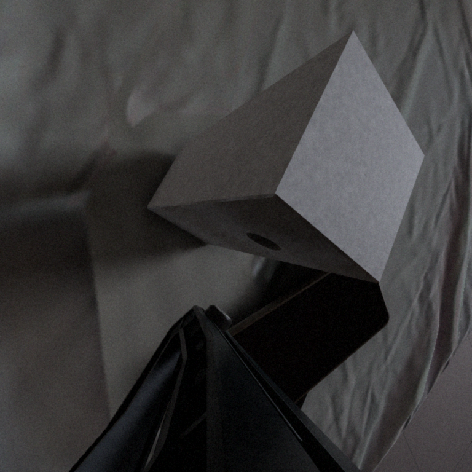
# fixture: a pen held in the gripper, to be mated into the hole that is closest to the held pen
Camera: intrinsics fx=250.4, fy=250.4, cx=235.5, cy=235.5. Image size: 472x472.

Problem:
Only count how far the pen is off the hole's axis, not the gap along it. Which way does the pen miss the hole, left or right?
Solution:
left

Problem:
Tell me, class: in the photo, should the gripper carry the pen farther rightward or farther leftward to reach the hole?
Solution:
It should carry it farther rightward.

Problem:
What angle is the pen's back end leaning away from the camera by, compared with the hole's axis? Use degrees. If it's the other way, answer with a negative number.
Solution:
-1

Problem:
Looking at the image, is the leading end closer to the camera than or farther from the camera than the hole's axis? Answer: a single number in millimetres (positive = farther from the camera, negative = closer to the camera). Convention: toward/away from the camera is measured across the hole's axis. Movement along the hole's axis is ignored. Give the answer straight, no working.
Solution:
-2.0

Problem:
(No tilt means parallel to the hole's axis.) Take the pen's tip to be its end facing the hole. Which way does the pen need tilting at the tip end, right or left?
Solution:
Left

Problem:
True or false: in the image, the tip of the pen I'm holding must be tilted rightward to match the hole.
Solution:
False

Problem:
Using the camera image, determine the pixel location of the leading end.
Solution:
(222,312)

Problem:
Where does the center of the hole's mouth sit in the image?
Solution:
(263,241)

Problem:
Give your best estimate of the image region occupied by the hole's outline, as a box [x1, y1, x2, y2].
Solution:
[246, 232, 280, 250]

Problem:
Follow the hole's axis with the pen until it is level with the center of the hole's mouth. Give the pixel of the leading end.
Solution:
(258,237)

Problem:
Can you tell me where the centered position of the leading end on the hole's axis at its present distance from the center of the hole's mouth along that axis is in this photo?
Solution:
(229,314)

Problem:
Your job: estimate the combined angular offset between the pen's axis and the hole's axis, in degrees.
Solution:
14°
